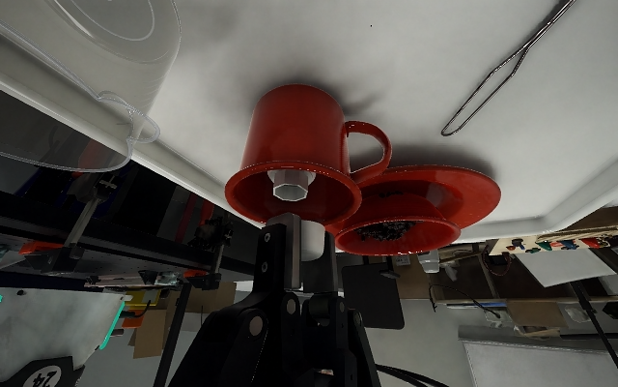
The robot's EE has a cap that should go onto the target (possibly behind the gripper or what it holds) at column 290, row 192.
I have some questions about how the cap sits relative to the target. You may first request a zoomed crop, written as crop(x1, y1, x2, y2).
crop(240, 160, 340, 260)
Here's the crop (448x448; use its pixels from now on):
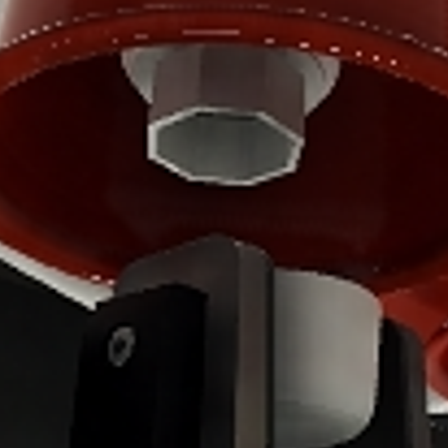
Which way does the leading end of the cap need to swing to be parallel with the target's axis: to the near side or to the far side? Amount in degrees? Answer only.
0 degrees
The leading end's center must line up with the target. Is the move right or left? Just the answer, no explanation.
Left
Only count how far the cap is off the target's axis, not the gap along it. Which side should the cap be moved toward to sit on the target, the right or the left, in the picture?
left
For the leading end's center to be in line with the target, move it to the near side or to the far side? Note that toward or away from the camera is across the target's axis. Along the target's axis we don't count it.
Far side
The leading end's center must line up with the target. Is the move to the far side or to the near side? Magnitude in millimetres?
7.0 mm to the far side
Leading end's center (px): [266, 311]
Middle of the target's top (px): [224, 147]
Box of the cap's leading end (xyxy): [150, 268, 381, 345]
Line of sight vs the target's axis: 61 degrees
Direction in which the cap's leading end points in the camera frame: [0.00, -0.87, 0.49]
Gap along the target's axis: 29.9 mm
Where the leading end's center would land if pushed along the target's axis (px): [274, 128]
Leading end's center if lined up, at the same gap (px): [210, 324]
